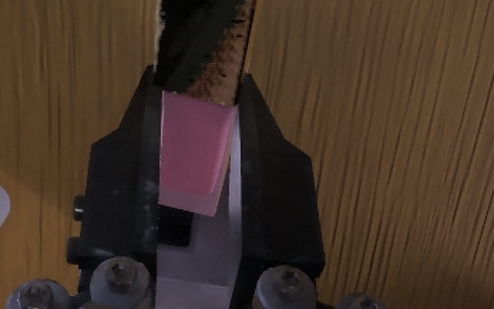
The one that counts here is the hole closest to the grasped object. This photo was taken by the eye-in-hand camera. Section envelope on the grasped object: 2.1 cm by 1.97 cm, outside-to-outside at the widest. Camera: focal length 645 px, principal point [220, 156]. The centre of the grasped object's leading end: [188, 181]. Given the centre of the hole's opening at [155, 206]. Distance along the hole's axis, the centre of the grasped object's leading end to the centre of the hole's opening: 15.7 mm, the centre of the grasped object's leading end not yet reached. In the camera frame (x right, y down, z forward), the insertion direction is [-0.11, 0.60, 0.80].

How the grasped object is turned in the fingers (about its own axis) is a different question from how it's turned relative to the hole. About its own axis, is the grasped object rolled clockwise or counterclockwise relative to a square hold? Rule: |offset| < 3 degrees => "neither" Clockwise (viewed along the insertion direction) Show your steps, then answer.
Across its leading end, its midline runs from [156, 173] to [221, 189]
Square in the fingers, that would run from [154, 179] to [222, 183]
So it's rolled about 13° clockwise
Answer: Clockwise
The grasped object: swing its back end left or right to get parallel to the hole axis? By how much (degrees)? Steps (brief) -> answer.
Leading end at [188, 181]
50 mm back along its center line: [205, 54]
If it were straight, that would be at [203, 58]
The difference has a component of 1.8 px right
At about 4.35 px/mm, that's 1.8 / 4.35 = 0.4 mm
Its back end leans asin(0.4 / 50) = 0° that way
Answer: 0 degrees
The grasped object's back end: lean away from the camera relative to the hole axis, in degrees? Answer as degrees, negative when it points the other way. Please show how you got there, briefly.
If it were straight, the grasped object would be seen about 35° from end-on
It's seen about 36° from end-on
Its back end leans 36 - 35 = 1° farther from the camera, so its leading end points closer to the camera
Answer: 1
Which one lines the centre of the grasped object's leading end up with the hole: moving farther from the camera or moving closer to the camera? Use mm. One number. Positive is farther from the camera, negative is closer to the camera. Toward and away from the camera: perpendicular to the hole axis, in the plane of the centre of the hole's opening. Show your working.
Leading end at [188, 181], hole at [155, 206]
Gap along the axis ≈ 15.7 mm
Pushed straight in, it lands at [185, 210]
Its miss has a component of 1.0 px closer to the camera
Scale that way ≈ 2.74 px/mm
Offset = 1.0 / 2.74 = 0.4 mm
Answer: 0.4
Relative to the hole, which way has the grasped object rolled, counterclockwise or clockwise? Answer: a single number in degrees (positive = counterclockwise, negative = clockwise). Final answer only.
-6
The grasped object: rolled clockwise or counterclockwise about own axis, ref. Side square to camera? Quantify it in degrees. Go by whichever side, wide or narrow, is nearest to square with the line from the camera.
Clockwise, 7 degrees
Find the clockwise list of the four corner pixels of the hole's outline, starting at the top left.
[124, 168], [198, 179], [188, 247], [108, 236]
